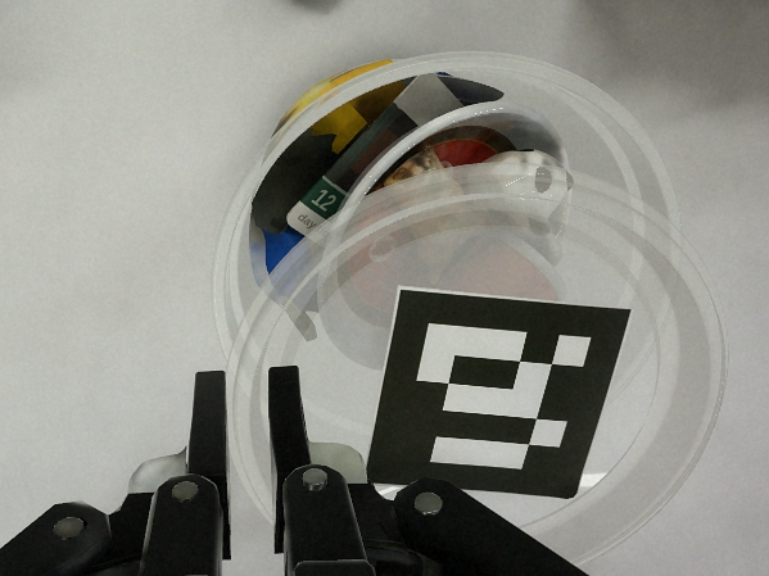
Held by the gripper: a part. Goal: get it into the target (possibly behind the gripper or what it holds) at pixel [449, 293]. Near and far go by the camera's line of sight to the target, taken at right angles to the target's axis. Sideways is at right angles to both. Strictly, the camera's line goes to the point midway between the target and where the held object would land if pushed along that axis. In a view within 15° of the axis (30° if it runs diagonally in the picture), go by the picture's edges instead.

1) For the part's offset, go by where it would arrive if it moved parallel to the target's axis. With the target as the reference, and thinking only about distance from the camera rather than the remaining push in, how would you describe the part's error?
Further from the camera than the target
